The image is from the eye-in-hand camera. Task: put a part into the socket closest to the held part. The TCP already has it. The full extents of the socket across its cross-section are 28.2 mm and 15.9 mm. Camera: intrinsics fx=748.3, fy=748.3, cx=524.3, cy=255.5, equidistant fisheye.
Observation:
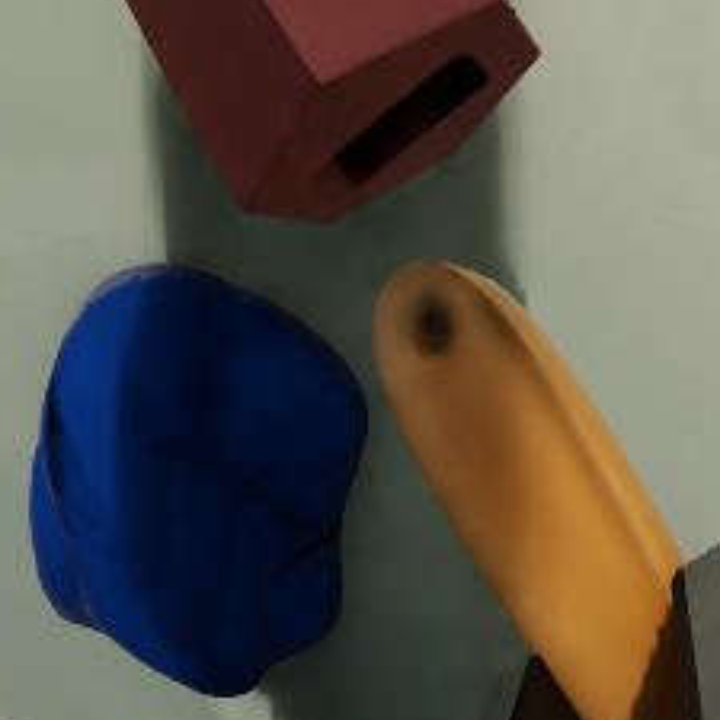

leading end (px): (409, 276)
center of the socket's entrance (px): (403, 126)
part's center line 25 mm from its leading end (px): (497, 426)
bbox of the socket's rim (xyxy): [305, 48, 493, 192]
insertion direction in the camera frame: [-0.58, -0.80, 0.14]
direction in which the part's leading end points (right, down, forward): [-0.50, -0.74, 0.44]
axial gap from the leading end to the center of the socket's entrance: 18.4 mm
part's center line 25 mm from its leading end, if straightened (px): (513, 424)
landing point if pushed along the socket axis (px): (340, 173)

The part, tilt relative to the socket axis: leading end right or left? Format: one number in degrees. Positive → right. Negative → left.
3.1

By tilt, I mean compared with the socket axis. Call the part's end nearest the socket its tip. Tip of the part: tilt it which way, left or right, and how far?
3.1° to the left

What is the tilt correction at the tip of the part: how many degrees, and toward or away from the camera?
17.5° toward the camera

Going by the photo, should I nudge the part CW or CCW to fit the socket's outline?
Nudge it 6.2° CW.

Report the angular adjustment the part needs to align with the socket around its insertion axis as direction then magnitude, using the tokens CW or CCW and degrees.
CW 6.2

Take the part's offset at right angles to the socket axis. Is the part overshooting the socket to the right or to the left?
left
